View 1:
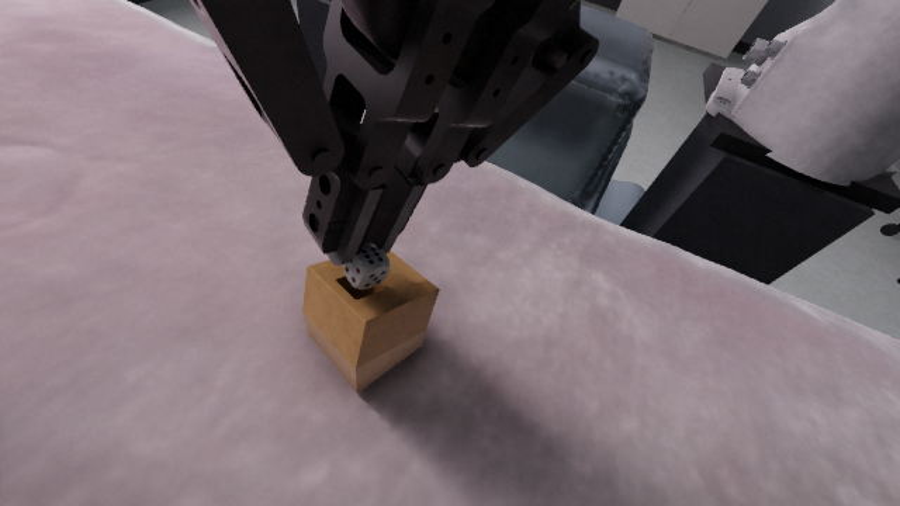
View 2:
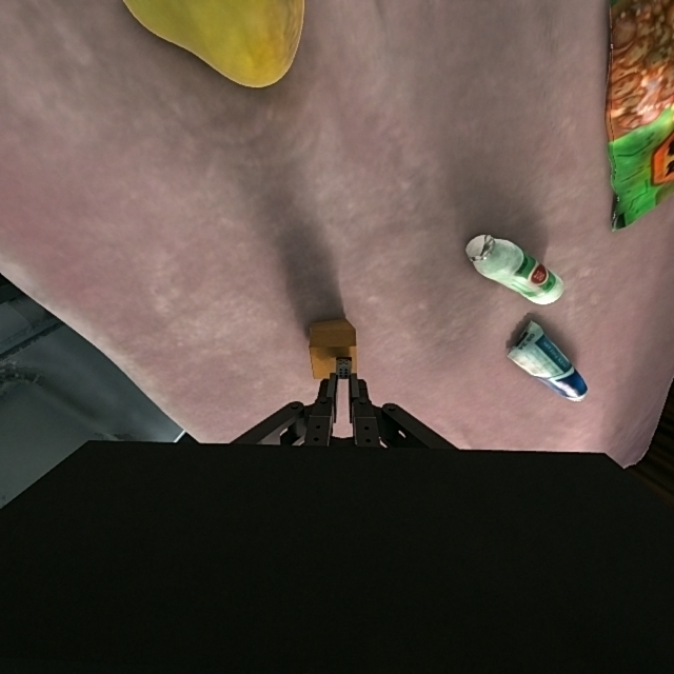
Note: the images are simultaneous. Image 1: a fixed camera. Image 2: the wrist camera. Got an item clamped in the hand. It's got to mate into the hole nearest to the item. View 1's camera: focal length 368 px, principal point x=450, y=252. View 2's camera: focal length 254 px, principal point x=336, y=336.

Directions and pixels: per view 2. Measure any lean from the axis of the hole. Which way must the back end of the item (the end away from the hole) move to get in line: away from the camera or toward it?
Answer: Away from the camera

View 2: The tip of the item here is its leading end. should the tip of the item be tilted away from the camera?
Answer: no

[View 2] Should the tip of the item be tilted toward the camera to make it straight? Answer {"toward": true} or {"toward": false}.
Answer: {"toward": true}
